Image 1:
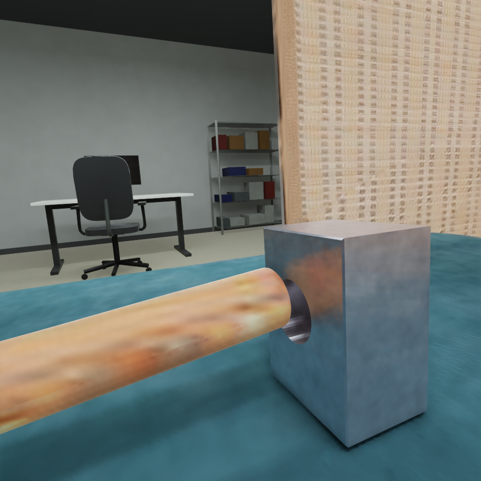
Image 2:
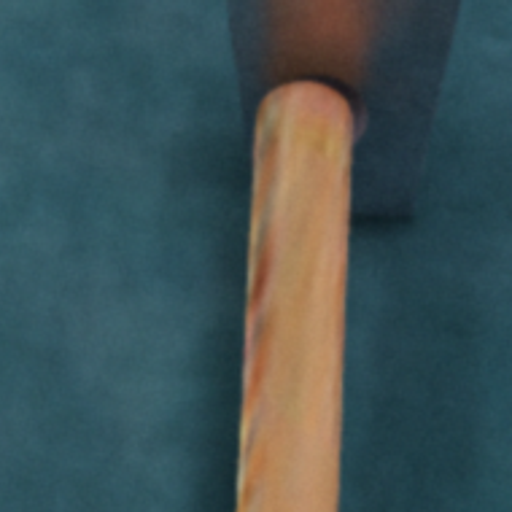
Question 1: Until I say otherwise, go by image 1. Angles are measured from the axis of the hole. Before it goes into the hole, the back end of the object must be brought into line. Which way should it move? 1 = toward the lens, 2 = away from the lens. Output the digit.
2
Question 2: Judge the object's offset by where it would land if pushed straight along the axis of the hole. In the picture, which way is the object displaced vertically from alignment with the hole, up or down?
Up
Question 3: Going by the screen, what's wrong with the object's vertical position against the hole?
It's high
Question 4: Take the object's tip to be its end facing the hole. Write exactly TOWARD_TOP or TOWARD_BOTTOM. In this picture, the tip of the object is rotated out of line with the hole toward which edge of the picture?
TOWARD_TOP
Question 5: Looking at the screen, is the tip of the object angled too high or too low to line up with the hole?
Too high
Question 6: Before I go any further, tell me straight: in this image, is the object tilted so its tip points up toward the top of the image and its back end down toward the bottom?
Yes
